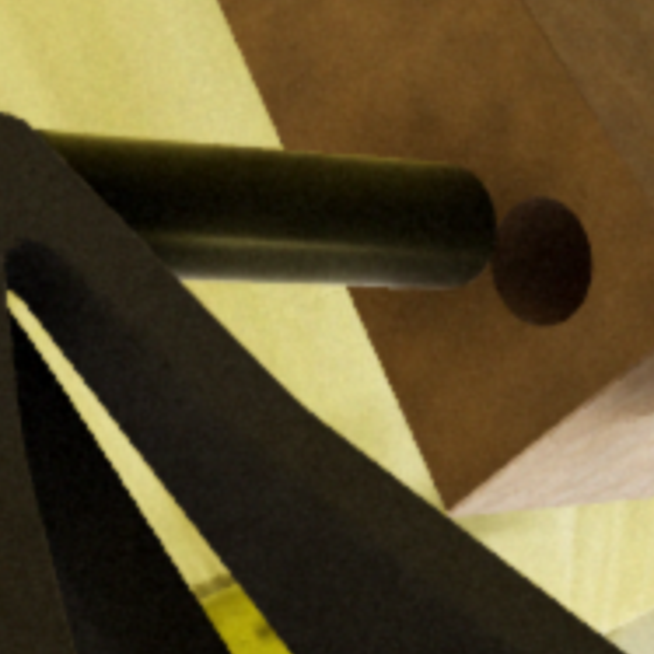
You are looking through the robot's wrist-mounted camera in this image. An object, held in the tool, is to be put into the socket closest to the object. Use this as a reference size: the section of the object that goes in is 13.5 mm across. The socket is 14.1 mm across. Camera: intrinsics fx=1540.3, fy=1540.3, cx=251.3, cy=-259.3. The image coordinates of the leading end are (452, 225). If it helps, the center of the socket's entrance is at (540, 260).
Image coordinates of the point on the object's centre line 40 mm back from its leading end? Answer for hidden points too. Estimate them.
(188, 217)
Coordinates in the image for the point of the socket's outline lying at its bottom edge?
(538, 327)
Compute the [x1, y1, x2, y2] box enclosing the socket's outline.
[490, 196, 592, 327]
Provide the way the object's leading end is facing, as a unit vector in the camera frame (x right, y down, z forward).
[0.72, 0.23, 0.66]
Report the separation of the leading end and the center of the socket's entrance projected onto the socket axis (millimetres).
11.3 mm
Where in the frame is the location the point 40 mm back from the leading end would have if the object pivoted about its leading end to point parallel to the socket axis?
(191, 198)
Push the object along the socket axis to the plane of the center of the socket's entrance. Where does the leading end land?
(511, 231)
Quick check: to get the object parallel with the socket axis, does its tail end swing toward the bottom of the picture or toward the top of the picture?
up
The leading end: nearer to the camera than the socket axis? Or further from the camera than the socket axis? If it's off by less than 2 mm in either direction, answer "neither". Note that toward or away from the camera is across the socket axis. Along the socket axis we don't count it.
further
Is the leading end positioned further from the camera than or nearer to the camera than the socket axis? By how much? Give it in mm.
further, 4.2 mm
